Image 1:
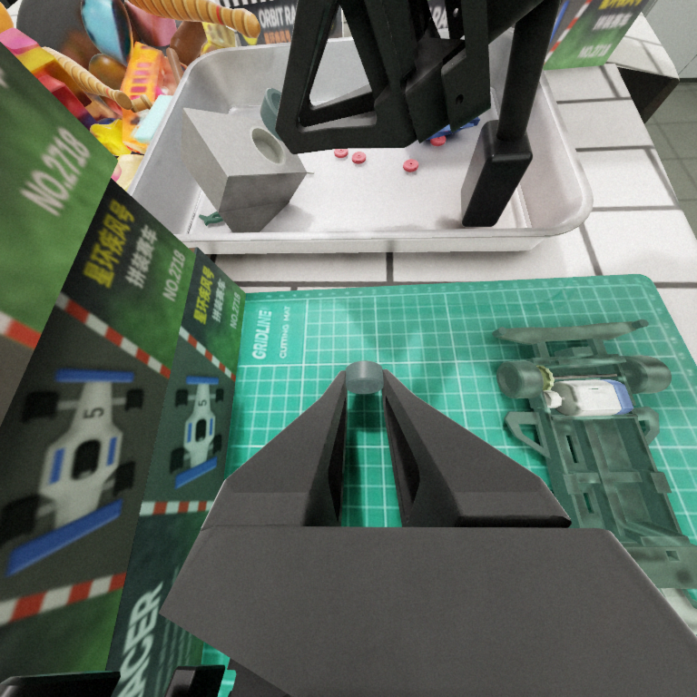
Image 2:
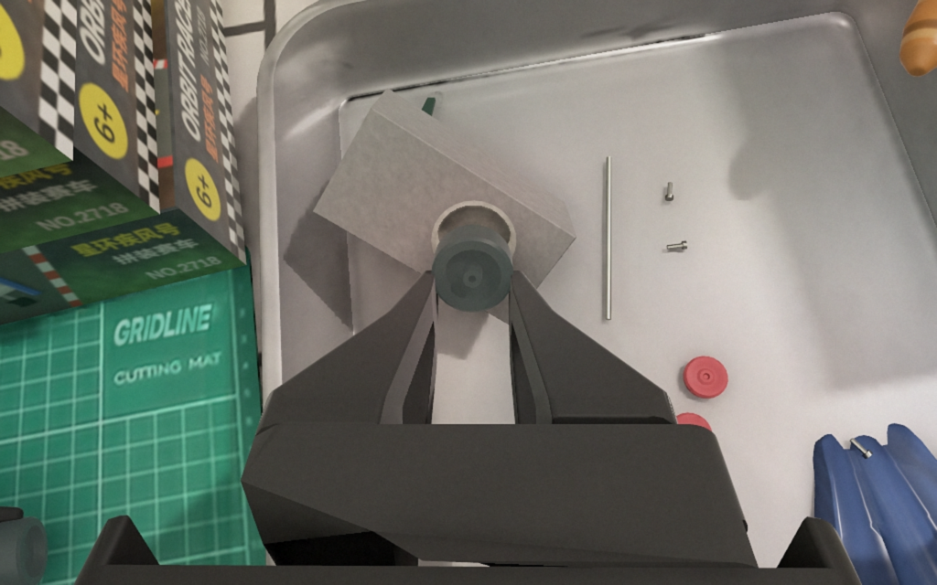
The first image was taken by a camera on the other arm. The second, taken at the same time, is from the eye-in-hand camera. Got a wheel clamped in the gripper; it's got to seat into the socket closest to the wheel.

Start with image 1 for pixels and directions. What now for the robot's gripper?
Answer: It's lined up and straight, so push it straight in.
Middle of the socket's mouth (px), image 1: [268, 146]
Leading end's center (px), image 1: [277, 126]
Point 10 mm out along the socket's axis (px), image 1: [274, 132]
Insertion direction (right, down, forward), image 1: [-0.66, 0.15, 0.74]
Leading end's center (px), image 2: [472, 260]
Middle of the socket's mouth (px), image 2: [473, 241]
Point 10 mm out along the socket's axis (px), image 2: [473, 254]
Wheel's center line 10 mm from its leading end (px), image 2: [472, 275]
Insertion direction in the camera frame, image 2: [0.02, -0.44, 0.90]
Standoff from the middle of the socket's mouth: 14.2 mm
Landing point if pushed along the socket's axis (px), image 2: [473, 241]
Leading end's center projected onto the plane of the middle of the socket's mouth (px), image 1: [268, 146]
